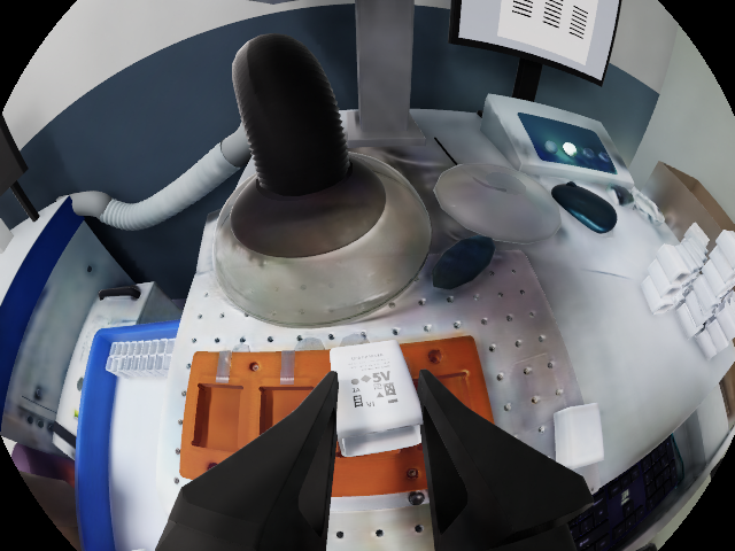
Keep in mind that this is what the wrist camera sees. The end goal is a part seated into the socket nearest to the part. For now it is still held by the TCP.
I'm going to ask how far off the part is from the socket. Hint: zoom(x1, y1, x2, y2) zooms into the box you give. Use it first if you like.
zoom(280, 310, 470, 500)
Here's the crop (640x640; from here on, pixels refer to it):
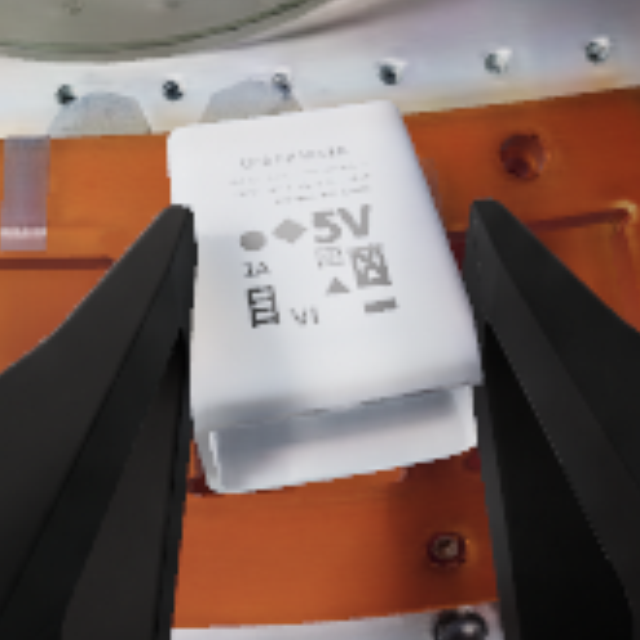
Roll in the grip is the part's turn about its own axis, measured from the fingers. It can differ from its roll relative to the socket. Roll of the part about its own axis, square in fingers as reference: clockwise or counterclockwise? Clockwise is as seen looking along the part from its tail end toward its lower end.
counterclockwise
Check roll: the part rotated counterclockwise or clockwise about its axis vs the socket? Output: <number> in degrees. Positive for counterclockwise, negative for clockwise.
+6
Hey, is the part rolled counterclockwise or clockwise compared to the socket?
counterclockwise
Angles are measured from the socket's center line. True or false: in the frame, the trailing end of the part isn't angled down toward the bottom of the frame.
True
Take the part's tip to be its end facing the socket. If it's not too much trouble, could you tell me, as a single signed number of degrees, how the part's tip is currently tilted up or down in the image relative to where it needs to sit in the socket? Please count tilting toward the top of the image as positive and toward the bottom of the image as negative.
-19°
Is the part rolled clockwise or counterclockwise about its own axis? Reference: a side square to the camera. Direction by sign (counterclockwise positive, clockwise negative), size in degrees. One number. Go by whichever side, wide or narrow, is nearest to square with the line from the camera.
+10
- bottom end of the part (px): [313, 330]
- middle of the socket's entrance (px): [286, 367]
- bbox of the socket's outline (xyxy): [176, 238, 406, 497]
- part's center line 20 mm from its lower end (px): [313, 253]
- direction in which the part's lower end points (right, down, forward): [0.02, 0.84, 0.55]
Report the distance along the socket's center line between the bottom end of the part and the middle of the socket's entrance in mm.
Can't tell exactly when looking along the axis: probably 35 to 53 mm. A side view would help.
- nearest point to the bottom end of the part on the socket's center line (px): [279, 330]
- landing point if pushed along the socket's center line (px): [313, 367]
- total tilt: 19°
